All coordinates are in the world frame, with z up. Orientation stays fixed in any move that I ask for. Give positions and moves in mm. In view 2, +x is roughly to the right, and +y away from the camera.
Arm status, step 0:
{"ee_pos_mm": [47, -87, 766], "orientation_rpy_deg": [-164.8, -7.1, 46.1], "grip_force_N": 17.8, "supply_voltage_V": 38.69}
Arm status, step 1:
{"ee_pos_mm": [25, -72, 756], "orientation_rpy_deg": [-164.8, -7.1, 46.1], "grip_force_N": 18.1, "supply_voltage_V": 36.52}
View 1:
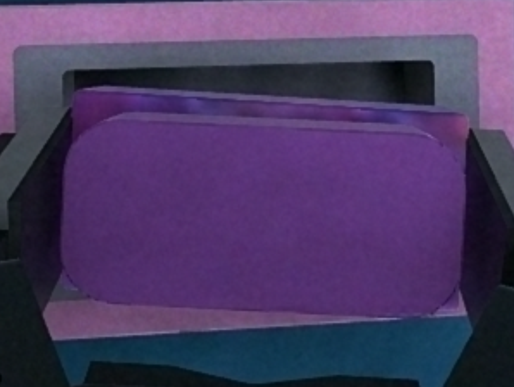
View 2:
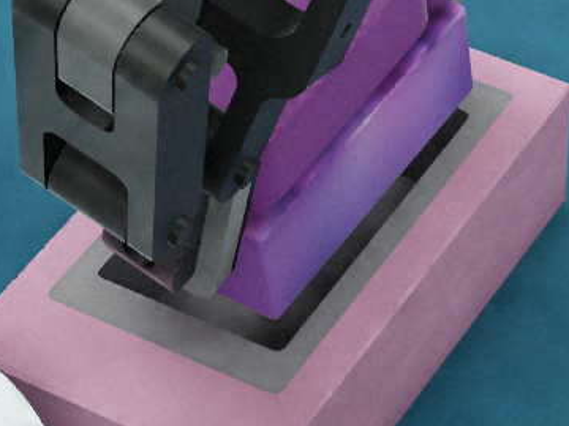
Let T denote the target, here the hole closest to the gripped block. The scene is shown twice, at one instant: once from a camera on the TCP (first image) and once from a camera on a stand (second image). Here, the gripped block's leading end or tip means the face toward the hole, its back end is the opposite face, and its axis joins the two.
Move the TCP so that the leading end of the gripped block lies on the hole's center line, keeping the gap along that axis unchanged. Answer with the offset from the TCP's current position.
[-3, 0, 0]
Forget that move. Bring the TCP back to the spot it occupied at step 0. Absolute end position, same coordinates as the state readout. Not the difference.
[47, -87, 766]
